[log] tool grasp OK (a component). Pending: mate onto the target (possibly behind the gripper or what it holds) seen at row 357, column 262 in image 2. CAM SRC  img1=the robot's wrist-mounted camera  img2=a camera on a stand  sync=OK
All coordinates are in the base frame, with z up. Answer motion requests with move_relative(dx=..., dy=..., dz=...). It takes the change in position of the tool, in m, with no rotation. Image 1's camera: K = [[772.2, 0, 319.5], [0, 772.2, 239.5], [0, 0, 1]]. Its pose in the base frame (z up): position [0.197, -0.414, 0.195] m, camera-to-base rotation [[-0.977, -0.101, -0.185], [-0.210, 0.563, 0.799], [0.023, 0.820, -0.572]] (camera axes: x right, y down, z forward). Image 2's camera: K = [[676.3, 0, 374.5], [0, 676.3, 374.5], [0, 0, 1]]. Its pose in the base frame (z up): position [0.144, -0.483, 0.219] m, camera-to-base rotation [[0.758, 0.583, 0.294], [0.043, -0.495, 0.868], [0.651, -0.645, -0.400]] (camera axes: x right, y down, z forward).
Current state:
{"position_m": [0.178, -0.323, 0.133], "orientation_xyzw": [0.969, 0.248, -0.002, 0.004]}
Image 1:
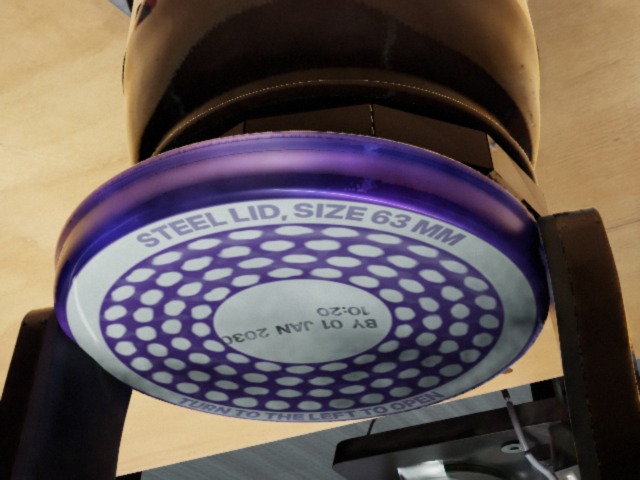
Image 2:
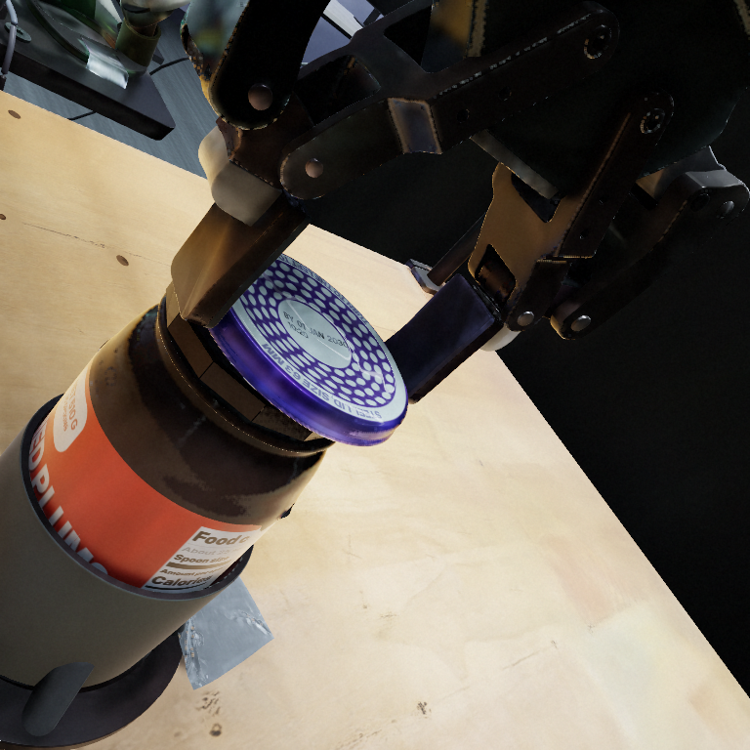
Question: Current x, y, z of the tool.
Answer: [0.178, -0.323, 0.133]
